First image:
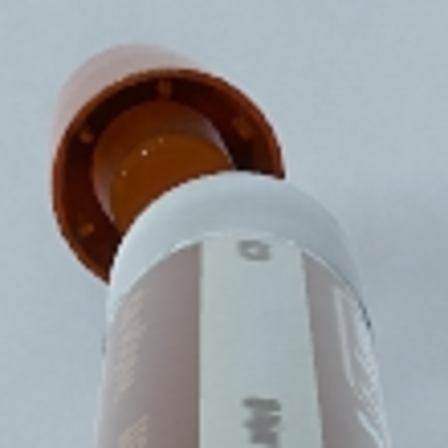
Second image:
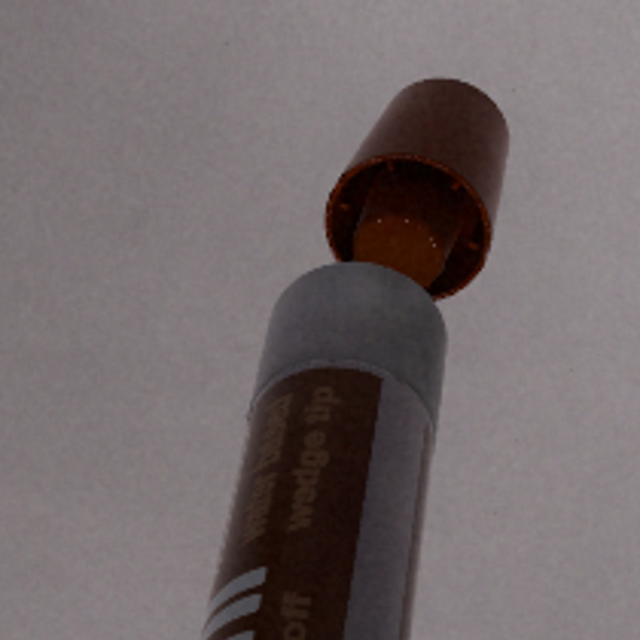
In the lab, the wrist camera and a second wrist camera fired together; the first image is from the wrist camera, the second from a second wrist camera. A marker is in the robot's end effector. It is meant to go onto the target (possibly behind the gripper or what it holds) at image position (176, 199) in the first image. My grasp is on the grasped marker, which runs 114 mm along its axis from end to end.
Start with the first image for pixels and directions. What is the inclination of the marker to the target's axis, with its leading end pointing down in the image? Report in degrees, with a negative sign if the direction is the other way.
-2
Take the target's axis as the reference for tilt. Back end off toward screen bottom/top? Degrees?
Toward screen bottom, 2°
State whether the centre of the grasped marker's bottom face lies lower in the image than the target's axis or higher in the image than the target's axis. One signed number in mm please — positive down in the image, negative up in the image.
2.3
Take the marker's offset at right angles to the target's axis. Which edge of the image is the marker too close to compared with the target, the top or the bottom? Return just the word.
bottom
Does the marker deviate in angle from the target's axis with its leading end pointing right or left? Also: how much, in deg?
7 degrees right
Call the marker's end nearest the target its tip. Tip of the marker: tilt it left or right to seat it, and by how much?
Left by 7°
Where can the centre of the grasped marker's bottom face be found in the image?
(236, 295)
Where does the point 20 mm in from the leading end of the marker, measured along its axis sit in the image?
(238, 380)
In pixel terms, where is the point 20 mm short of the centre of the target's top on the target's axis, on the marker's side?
(208, 259)
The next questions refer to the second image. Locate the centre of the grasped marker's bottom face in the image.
(357, 335)
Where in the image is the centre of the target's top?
(397, 254)
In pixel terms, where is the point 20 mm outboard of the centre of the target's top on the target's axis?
(358, 351)
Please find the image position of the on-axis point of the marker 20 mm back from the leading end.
(336, 460)
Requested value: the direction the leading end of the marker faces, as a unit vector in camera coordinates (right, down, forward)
[0.15, -0.60, 0.79]
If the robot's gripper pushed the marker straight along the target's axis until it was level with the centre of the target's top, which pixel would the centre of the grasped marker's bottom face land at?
(400, 230)
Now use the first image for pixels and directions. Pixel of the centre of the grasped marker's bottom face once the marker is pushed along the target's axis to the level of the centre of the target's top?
(199, 228)
